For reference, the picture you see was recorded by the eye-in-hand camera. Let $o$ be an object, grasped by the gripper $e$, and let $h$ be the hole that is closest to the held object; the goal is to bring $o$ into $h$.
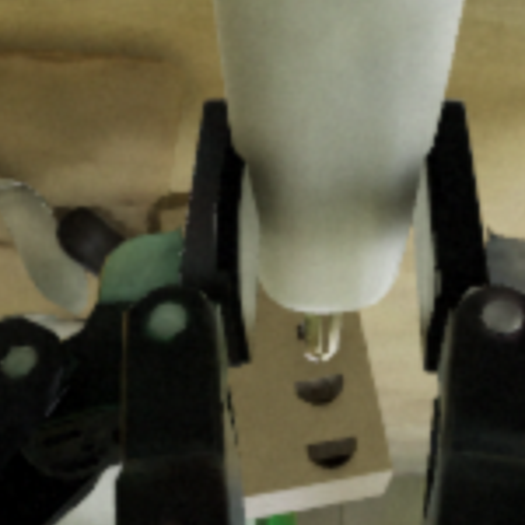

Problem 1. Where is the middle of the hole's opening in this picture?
(320,391)
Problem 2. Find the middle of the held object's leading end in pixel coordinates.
(322,360)
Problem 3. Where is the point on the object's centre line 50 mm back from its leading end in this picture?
(325,303)
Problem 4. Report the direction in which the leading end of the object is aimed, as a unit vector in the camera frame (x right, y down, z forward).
[0.00, 0.24, 0.97]
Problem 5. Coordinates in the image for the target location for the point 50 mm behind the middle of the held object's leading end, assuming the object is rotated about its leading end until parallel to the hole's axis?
(323,293)
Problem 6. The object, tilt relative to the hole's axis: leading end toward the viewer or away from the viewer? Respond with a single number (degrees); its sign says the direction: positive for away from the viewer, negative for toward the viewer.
2.6
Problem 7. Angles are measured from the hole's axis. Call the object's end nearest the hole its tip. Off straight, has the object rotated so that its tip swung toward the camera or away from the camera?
Away from the camera
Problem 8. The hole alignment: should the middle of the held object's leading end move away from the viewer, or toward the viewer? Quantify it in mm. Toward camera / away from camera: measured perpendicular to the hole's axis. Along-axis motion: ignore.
Toward, 3.5 mm
